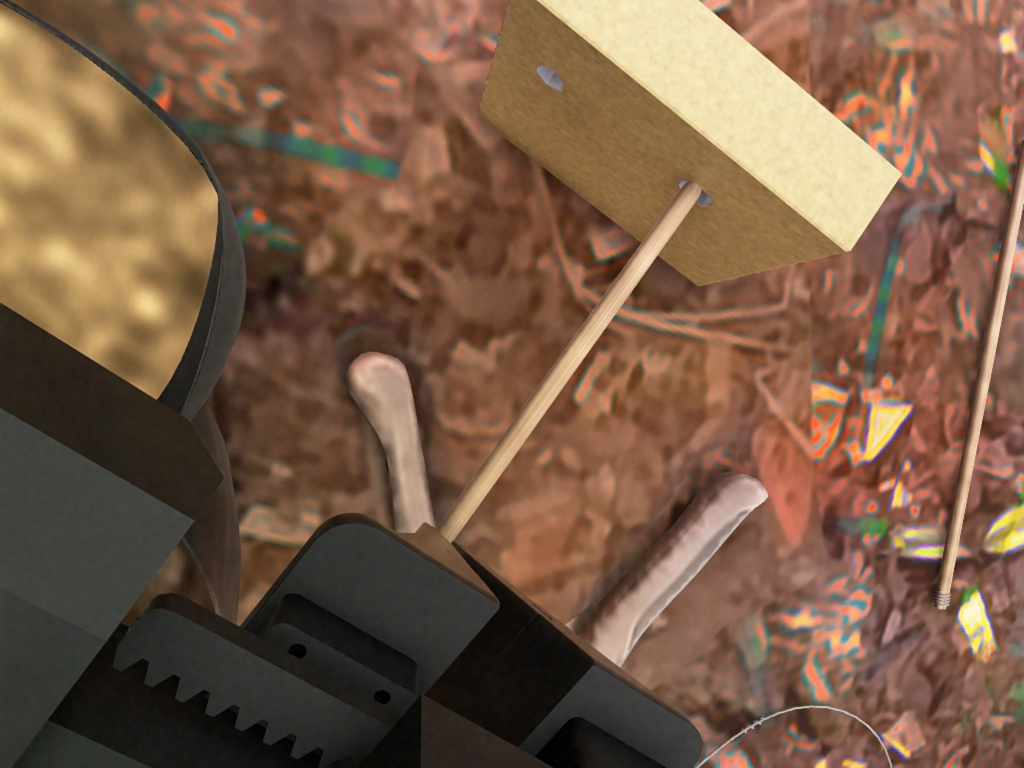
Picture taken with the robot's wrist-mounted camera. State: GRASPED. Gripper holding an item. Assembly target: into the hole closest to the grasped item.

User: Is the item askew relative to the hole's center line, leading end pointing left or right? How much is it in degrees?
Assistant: right, 1°
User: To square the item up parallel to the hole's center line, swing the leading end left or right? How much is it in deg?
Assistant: left, 1°
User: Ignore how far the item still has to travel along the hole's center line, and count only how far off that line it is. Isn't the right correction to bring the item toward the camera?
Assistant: No
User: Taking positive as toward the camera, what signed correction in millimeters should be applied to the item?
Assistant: -3.6 mm
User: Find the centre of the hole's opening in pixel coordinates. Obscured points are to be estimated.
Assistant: (695, 193)
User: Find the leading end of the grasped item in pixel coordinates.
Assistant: (694, 186)
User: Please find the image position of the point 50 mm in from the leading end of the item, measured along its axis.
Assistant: (586, 336)
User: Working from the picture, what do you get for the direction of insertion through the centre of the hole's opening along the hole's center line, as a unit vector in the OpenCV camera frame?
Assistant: [0.57, -0.82, 0.05]
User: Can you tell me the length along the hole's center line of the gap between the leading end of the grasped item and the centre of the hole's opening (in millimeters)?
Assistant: 0.2 mm
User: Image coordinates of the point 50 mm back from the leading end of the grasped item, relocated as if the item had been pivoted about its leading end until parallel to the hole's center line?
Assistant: (589, 339)
